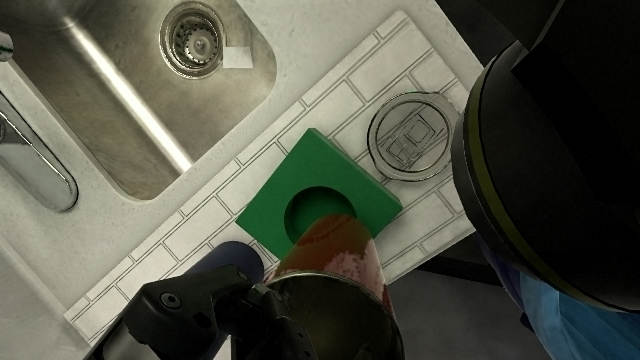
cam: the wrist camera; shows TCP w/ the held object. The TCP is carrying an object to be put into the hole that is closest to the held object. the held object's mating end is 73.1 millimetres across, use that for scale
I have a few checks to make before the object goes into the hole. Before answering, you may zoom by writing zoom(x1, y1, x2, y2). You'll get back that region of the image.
zoom(230, 50, 540, 360)
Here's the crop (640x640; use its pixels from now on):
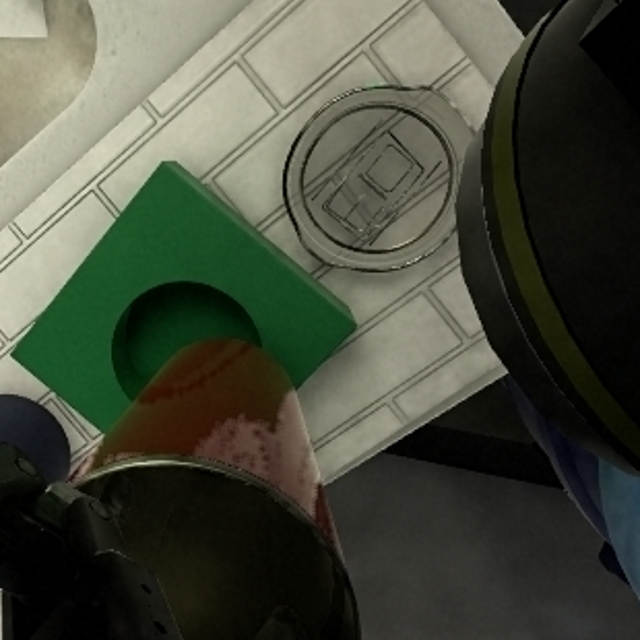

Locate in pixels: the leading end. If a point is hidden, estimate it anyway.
(223, 407)

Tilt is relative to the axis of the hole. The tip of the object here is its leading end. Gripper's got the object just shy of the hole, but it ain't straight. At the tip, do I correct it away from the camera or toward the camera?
Toward

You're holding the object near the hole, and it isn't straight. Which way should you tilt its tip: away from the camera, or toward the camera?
toward

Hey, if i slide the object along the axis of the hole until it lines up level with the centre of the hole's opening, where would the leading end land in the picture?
(225, 400)

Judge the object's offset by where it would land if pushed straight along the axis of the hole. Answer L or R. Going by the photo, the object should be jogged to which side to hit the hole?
L

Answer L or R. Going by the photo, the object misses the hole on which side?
R

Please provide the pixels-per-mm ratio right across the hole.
2.1

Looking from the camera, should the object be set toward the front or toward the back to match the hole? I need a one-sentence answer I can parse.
It should be set toward the front.

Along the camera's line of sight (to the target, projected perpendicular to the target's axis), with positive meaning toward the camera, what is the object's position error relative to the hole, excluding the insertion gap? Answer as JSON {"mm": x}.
{"mm": -15.6}

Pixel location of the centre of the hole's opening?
(185, 356)

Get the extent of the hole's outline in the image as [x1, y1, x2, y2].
[111, 281, 262, 428]

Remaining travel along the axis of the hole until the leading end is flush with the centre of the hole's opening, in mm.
Hard to tell at this size: about 0 to 16 mm. A closer look would help.
